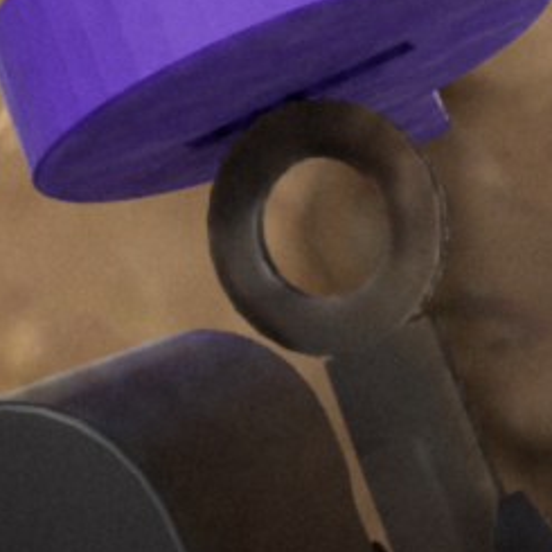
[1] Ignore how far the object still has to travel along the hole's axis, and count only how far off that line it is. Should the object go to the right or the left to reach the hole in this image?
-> The right

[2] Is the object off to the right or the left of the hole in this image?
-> The left

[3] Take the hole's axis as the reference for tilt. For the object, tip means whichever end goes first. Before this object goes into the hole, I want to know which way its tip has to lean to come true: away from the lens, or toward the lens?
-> Away from the lens

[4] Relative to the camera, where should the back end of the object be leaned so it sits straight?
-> Toward the camera
